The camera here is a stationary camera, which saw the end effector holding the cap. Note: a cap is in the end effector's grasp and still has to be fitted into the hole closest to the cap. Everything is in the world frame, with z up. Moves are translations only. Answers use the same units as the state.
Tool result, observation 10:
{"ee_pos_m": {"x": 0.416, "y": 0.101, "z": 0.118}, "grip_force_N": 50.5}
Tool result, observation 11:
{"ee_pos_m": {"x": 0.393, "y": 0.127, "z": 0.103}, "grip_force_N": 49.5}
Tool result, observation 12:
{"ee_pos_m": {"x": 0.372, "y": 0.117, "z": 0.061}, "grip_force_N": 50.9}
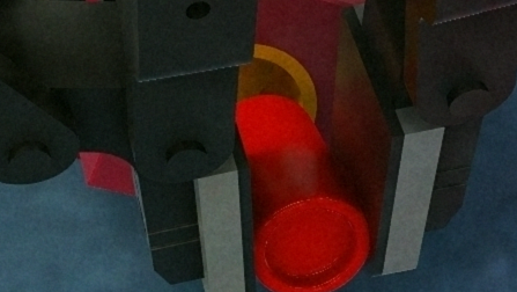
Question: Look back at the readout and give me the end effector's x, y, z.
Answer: {"x": 0.372, "y": 0.117, "z": 0.061}
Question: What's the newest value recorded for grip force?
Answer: 50.9 N
